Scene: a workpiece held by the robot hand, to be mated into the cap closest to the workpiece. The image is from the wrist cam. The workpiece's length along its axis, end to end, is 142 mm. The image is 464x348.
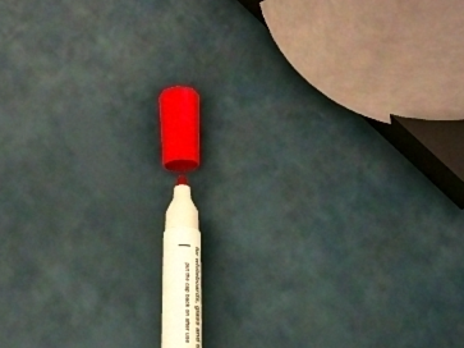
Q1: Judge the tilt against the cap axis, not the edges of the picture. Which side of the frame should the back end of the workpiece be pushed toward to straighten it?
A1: Right
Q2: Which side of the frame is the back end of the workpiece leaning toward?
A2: Left
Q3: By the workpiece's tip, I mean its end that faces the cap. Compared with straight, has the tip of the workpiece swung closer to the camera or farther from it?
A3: farther
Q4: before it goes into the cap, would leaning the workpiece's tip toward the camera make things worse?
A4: no
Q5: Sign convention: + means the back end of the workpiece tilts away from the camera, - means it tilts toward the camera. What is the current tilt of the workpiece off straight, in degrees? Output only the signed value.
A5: -11
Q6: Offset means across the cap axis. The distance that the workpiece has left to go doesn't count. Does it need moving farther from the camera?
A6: Yes.
